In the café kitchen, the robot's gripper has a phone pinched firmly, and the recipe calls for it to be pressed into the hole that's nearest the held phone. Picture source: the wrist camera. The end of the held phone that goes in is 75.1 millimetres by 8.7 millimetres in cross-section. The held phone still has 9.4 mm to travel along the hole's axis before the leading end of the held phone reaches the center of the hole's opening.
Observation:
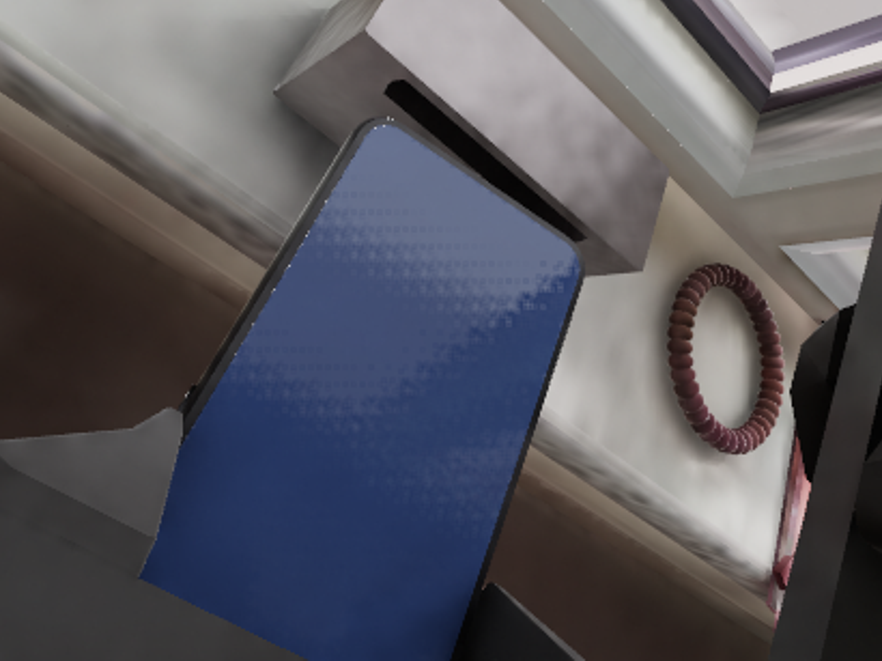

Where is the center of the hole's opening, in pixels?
(489, 168)
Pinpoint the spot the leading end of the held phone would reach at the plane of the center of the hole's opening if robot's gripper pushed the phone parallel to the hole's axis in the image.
(494, 156)
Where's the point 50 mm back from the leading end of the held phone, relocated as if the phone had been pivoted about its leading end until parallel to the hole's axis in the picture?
(408, 353)
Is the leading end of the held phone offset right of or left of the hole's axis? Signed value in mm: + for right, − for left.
0.1
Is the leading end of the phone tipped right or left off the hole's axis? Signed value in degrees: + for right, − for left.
0.9
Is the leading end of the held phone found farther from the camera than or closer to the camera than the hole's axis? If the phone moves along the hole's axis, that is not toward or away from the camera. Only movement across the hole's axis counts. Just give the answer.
Closer
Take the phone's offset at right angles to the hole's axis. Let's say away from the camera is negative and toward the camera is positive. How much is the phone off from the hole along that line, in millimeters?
+6.9 mm
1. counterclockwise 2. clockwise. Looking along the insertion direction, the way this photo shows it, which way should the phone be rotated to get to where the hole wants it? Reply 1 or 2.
2
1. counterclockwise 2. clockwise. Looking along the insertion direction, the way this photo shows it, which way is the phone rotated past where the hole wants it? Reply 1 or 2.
1
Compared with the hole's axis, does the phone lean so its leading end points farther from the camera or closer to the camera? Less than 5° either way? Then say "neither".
neither
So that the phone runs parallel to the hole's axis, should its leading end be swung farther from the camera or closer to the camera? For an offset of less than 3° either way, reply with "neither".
neither
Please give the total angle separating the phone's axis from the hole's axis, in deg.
1.3°
